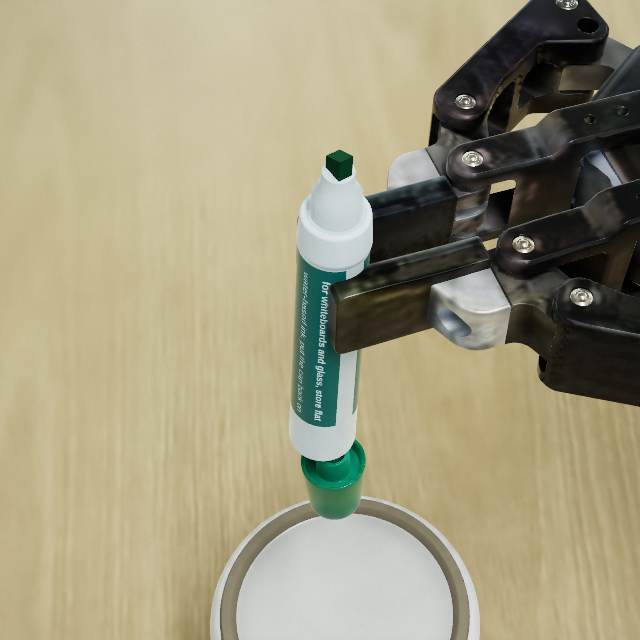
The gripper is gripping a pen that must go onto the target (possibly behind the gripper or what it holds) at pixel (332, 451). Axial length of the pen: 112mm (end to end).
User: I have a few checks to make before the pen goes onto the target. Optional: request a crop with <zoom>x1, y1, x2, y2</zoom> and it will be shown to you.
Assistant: <zoom>260, 380, 400, 520</zoom>
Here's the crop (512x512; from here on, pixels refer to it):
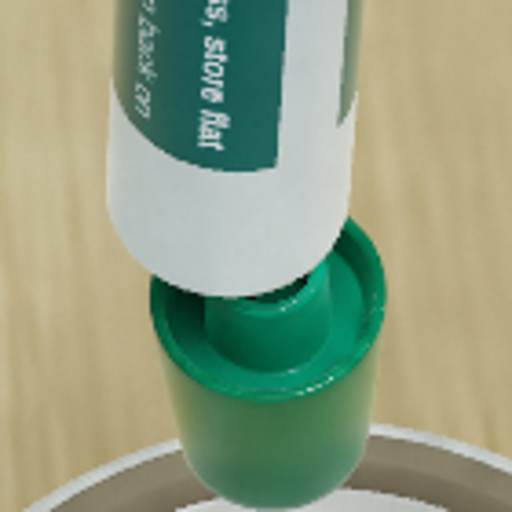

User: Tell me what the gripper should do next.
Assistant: Tilt the pen's tail end 4° to the left, pivoting on its leading end. Shift the pen 3 mm to the right and 2 mm away from the viewer. Then slide it straight on.
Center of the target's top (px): [266, 261]
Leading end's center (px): [227, 195]
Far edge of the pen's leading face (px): [222, 93]
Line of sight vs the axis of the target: 29°
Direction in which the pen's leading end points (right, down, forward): [-0.03, 0.59, 0.81]
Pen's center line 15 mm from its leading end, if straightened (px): [221, 92]
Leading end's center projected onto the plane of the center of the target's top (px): [231, 280]
